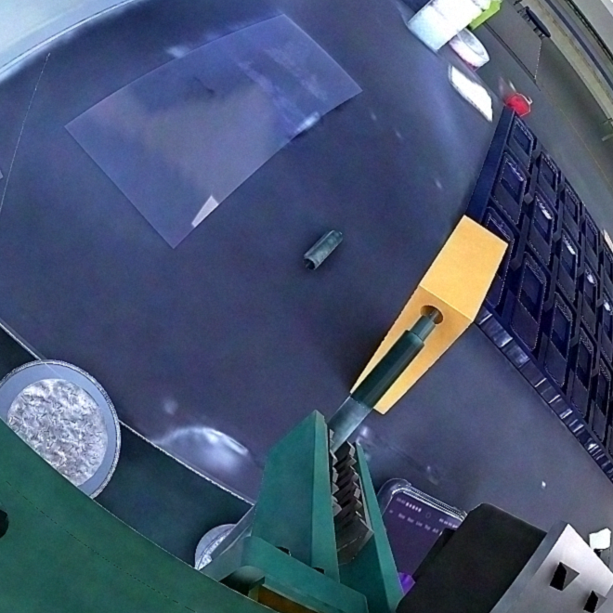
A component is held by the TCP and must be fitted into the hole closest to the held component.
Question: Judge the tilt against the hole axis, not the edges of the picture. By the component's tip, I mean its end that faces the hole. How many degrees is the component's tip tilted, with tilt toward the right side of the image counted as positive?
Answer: 8°
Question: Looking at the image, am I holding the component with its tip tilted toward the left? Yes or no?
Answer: No
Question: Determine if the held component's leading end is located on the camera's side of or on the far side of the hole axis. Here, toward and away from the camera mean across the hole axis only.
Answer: Camera's side
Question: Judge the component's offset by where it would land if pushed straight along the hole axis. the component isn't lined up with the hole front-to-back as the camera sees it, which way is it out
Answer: forward, toward the camera
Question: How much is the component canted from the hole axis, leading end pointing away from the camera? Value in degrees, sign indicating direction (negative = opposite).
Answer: -21
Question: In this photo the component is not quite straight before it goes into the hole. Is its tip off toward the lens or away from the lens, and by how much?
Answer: Toward the lens, 21°
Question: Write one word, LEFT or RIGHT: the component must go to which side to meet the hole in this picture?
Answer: LEFT
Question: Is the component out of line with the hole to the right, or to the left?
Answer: right
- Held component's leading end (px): (437, 310)
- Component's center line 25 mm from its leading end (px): (395, 361)
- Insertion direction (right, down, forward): [0.50, -0.69, 0.52]
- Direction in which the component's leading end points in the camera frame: [0.65, -0.74, 0.16]
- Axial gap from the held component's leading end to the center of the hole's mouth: 5.1 mm
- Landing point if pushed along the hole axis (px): (442, 301)
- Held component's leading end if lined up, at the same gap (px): (426, 323)
